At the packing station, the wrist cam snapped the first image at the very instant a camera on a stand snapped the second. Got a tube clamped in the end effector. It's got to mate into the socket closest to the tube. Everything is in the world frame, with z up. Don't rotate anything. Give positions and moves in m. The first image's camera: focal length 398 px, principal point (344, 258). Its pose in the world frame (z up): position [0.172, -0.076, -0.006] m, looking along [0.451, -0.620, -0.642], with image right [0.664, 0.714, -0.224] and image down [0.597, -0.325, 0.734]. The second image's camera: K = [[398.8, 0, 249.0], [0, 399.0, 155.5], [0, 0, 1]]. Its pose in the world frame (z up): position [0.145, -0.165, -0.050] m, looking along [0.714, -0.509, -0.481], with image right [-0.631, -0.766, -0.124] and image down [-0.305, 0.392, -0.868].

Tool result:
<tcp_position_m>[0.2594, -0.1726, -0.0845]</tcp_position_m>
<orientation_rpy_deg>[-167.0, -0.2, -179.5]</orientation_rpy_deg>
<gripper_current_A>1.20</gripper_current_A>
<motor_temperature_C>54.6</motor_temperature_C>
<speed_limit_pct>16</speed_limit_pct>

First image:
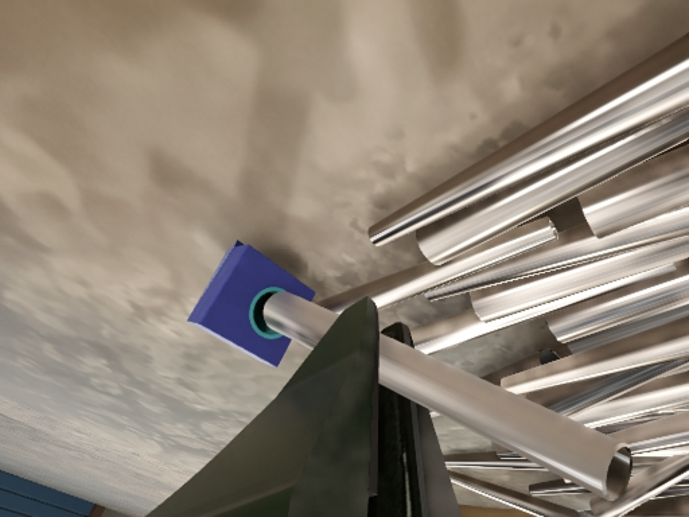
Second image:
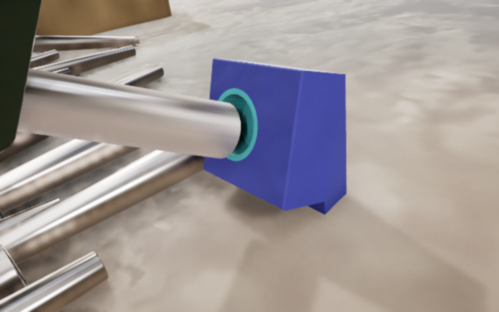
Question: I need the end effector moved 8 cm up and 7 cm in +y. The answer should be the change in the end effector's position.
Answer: [0.0000, 0.0700, 0.0800]

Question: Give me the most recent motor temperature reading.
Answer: 54.6 C
